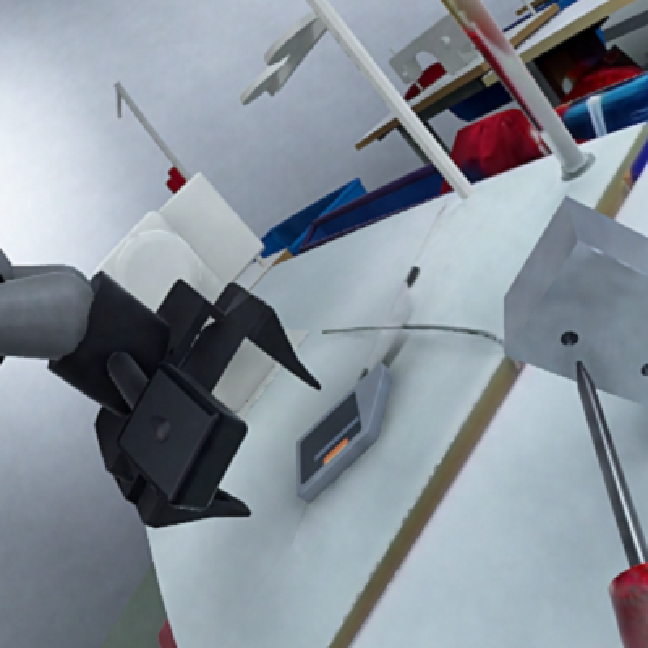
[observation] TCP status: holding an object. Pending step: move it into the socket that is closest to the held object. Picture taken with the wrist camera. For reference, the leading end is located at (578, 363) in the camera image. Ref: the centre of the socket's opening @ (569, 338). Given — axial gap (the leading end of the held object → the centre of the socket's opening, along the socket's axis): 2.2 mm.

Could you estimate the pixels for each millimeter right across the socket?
3.4

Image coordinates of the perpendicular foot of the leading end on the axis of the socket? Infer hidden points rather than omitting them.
(570, 343)

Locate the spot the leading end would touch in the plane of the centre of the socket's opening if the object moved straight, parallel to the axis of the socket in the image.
(577, 358)

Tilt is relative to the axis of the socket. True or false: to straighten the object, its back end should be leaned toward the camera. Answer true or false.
false

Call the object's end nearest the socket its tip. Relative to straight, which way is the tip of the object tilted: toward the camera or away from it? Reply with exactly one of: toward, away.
away

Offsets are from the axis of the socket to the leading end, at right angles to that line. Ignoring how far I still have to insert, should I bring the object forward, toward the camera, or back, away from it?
I should bring it forward.

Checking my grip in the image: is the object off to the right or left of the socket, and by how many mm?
Right, 1.4 mm

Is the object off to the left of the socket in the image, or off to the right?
It's off to the right.

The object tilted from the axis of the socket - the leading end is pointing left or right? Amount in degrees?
Left, 3°

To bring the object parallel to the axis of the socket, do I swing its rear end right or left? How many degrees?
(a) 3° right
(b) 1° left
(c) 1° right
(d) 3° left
d
